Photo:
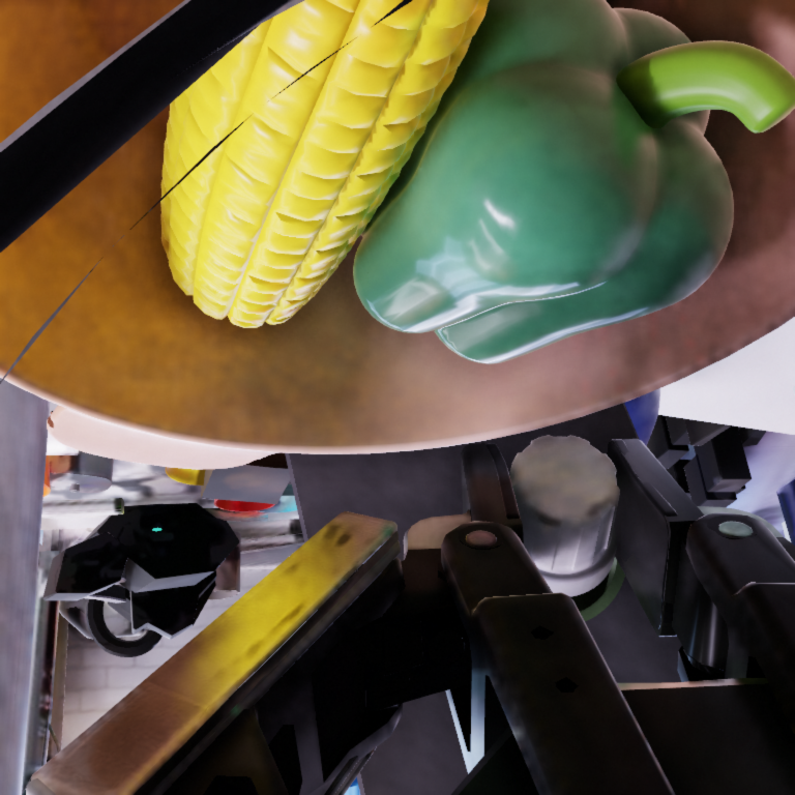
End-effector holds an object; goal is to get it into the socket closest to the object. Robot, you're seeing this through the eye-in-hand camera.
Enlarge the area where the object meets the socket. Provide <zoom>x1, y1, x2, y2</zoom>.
<zoom>410, 420, 680, 690</zoom>
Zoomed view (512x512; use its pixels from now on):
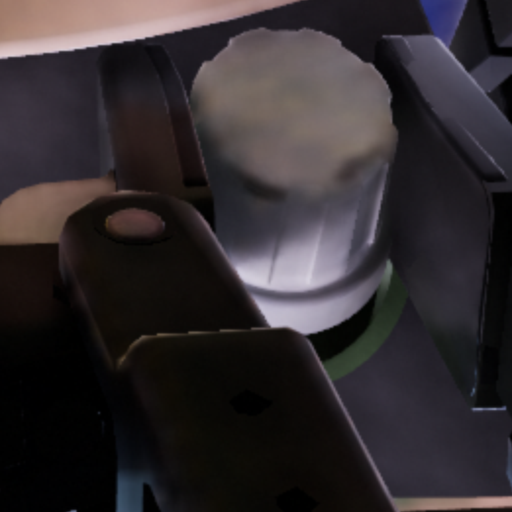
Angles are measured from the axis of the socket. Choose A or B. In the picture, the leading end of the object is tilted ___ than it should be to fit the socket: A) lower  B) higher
A
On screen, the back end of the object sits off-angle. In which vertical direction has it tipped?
Up
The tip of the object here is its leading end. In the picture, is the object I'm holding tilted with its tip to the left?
Yes
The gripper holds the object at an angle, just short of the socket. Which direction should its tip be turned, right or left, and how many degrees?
Right, 4 degrees
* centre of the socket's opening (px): [266, 241]
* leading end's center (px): [270, 229]
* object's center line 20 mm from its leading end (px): [290, 132]
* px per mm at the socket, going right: 9.1
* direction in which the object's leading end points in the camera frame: [0.05, 0.61, 0.79]
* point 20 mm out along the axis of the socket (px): [276, 199]
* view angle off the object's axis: 29°
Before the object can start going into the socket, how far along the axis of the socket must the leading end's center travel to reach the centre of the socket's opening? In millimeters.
Unclear from nearly end-on: about 1 to 20 mm. A side view would help.
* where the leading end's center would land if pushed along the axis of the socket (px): [267, 241]
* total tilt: 16°
